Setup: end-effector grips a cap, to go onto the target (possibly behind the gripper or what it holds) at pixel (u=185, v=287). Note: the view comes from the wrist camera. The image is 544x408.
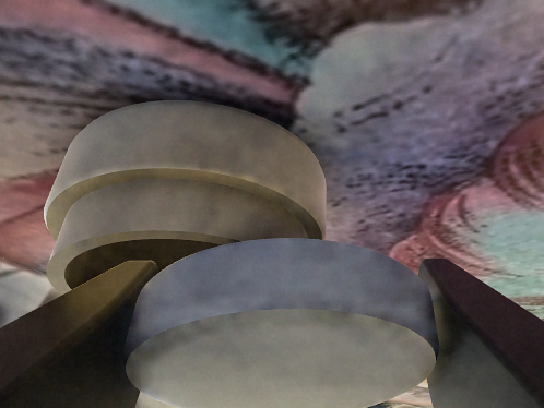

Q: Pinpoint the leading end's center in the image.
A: (290, 313)
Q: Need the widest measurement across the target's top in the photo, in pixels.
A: 261
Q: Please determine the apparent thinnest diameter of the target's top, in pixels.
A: 95
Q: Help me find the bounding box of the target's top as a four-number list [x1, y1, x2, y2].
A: [45, 230, 306, 326]
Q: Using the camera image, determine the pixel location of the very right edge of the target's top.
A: (306, 292)
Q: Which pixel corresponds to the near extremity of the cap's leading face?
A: (312, 236)
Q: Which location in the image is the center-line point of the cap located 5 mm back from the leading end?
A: (288, 350)
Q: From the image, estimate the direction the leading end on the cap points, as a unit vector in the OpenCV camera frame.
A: [-0.07, -0.72, 0.69]
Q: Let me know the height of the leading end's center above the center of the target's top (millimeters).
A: 3.6
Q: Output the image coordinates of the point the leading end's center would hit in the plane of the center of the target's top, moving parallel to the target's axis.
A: (291, 288)
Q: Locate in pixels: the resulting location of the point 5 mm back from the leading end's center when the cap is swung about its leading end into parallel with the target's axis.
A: (288, 351)
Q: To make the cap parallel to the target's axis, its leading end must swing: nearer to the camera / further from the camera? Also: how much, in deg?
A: 6 deg nearer
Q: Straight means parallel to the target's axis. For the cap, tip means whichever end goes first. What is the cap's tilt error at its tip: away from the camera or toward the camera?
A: The tip is off by 6° away from the camera.
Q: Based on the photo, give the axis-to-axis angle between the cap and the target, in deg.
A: 6
